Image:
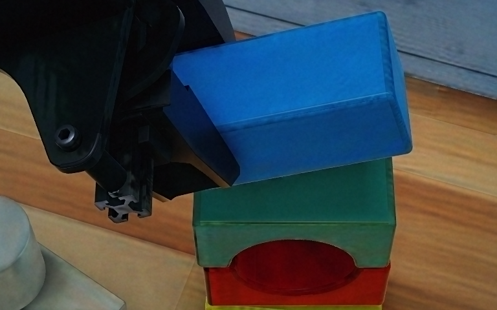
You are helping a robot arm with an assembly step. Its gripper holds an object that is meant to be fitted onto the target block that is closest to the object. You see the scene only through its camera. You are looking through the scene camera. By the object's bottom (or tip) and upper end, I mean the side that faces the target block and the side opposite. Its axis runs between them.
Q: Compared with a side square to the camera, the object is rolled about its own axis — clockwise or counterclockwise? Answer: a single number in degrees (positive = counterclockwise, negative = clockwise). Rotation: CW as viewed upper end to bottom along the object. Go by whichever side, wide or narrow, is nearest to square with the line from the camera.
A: -18
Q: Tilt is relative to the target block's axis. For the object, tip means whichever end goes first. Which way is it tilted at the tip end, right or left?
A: right
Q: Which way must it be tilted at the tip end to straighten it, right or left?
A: left
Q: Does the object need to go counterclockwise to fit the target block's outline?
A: No
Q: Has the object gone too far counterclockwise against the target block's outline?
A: Yes
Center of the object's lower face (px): (303, 131)
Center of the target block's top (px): (293, 181)
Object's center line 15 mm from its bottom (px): (288, 102)
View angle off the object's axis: 36°
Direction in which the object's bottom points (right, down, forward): [0.29, 0.51, 0.81]
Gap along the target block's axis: 26.9 mm
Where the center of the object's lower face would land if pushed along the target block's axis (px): (300, 181)
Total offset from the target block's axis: 2.0 mm
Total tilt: 17°
